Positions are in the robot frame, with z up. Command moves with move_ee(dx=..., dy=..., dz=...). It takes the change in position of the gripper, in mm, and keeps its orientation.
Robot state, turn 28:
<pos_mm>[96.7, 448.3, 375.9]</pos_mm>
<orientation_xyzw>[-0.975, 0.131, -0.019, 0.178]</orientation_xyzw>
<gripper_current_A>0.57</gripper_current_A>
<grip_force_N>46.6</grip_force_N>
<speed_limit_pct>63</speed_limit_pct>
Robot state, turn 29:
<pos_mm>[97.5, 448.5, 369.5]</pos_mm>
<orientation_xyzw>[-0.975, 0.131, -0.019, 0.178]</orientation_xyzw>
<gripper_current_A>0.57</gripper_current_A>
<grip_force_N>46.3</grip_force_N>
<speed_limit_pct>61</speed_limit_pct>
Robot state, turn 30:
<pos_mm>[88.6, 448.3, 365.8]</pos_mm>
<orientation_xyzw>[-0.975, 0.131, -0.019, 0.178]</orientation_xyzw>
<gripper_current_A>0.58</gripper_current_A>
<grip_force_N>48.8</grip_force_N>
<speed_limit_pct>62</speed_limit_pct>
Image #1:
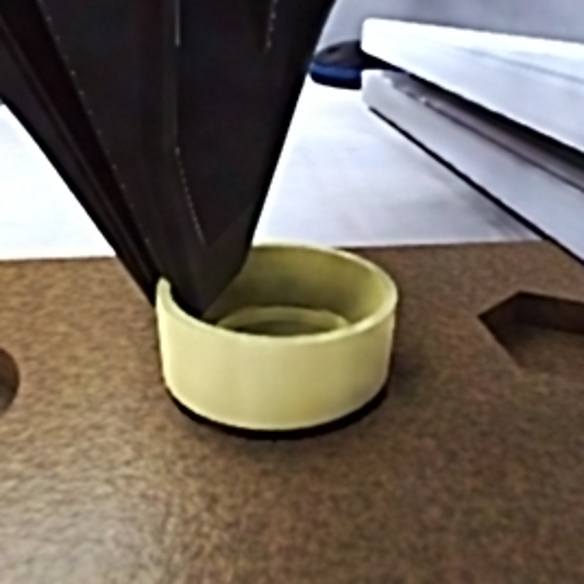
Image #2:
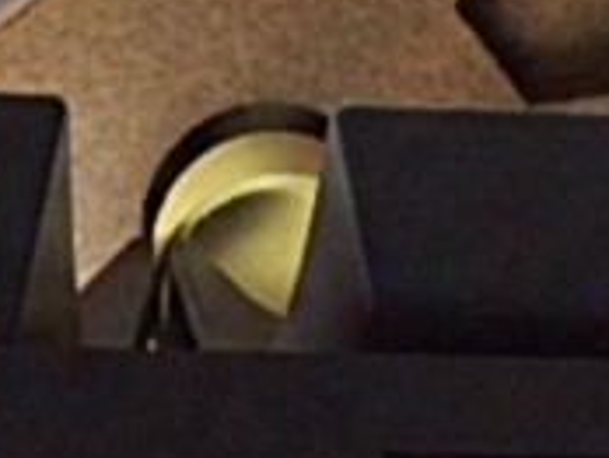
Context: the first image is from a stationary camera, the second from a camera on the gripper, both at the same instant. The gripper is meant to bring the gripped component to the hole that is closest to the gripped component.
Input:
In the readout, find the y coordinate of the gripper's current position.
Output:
448.3 mm
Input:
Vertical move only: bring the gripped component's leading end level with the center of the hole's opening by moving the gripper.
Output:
move_ee(dx=0.0, dy=0.0, dz=-1.3)
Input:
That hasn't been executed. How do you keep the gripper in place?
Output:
move_ee(dx=0.0, dy=0.0, dz=0.0)
